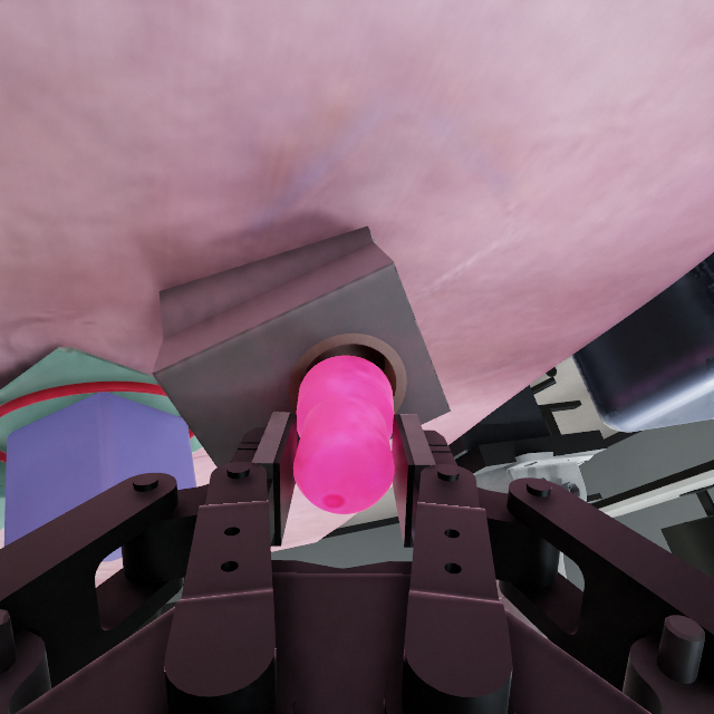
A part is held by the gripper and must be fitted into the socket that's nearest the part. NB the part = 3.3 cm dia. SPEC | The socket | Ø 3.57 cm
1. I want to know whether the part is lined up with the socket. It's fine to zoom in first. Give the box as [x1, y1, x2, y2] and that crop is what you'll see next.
[270, 300, 480, 510]
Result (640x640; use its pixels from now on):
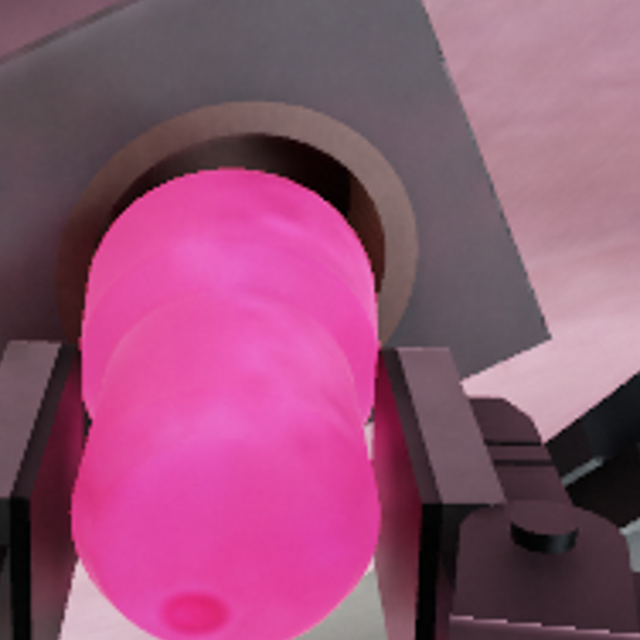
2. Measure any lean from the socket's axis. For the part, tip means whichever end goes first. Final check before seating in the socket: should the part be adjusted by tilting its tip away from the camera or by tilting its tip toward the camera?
It should be adjusted by tilting its tip 4° toward the camera.
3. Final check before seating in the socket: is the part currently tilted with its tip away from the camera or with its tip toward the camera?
It is tilted with its tip 4° away from the camera.
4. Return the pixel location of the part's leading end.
(231,291)
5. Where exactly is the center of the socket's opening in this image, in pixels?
(240,272)
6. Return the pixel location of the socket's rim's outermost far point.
(284,389)
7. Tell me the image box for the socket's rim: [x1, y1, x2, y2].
[90, 134, 385, 400]
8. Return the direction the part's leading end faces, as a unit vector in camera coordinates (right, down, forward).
[-0.01, -0.42, 0.91]
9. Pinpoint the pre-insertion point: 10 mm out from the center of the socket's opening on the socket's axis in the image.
(256,313)
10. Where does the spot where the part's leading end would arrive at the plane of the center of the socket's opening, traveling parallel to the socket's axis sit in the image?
(225,274)
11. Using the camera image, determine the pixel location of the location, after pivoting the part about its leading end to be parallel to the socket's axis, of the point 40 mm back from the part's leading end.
(307,494)
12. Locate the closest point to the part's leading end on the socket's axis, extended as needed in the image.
(246,288)
